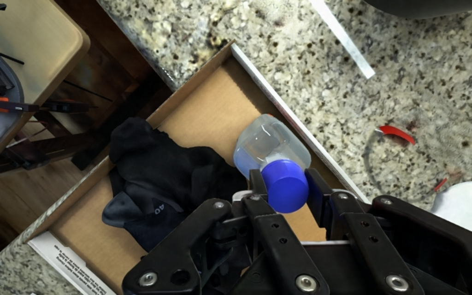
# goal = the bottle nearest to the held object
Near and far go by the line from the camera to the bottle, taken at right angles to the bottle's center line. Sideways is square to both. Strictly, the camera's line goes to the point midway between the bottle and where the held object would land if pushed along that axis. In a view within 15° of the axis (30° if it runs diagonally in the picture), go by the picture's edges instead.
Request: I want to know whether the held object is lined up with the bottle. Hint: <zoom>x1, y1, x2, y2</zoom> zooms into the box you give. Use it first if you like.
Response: <zoom>230, 120, 330, 220</zoom>
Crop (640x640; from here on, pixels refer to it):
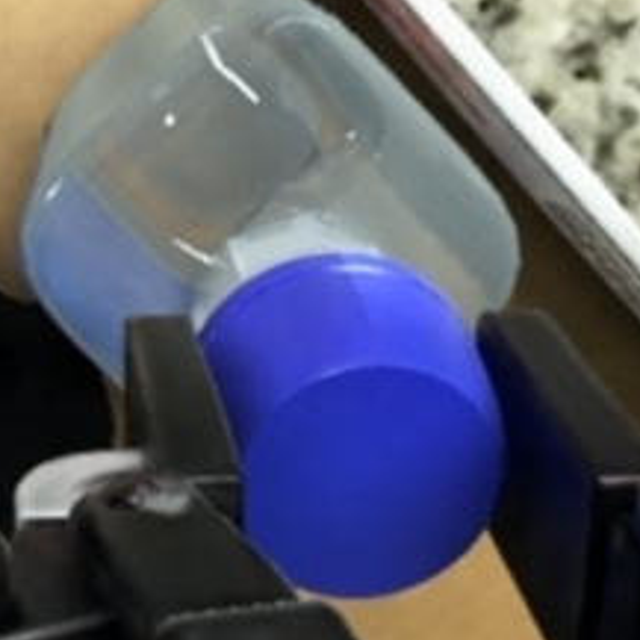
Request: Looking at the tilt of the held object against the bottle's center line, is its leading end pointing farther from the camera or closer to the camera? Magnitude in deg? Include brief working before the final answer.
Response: If it were straight, the held object would be seen about 19° from end-on
It's seen about 28° from end-on
Its rear end leans 28 - 19 = 9° farther from the camera, so its leading end points closer to the camera
Answer: Closer, 9°
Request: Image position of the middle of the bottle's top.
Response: (313, 351)
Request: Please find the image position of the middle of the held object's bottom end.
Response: (325, 385)
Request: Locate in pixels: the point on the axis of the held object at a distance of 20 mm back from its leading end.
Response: (366, 476)
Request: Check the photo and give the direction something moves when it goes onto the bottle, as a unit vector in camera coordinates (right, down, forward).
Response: [0.04, -0.17, 0.98]
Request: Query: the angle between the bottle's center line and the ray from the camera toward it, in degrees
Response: 18°
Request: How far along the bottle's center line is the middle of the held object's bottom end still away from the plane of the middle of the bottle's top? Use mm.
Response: 14.0 mm
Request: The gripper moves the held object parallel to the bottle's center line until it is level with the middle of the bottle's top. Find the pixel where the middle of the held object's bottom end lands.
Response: (309, 349)
